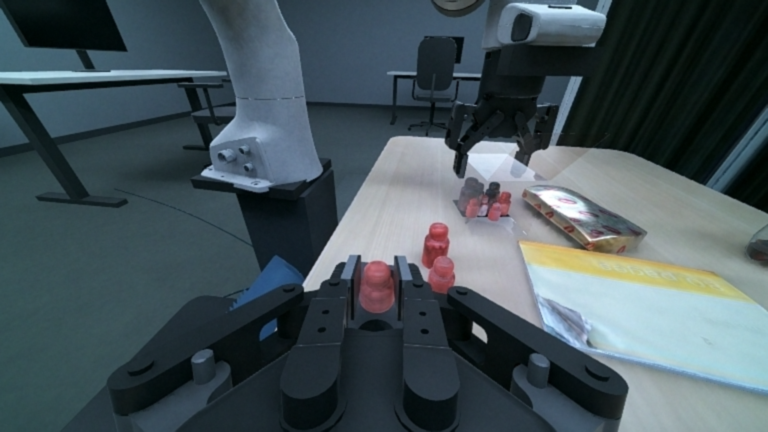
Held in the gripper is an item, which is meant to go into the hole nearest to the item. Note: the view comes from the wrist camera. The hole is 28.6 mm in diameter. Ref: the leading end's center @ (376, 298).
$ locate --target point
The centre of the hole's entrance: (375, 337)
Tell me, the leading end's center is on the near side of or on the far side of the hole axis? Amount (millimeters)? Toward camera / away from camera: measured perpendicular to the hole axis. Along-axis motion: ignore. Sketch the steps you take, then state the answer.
Leading end at (376, 298), hole at (375, 337)
Gap along the axis ≈ 27.0 mm
Pushed straight in, it lands at (376, 323)
Its miss has a component of 14.0 px to the far side
Scale that way ≈ 1.31 px/mm
Offset = 14.0 / 1.31 = 10.7 mm
=> 10.7 mm to the far side
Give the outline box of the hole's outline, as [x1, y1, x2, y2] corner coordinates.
[354, 319, 396, 358]
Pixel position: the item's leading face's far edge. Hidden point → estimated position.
(377, 284)
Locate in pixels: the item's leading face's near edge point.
(376, 313)
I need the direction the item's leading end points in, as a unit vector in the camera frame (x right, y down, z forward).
[-0.02, 0.82, 0.57]
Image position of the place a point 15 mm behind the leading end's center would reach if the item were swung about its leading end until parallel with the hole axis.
(377, 282)
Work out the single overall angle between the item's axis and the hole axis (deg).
3
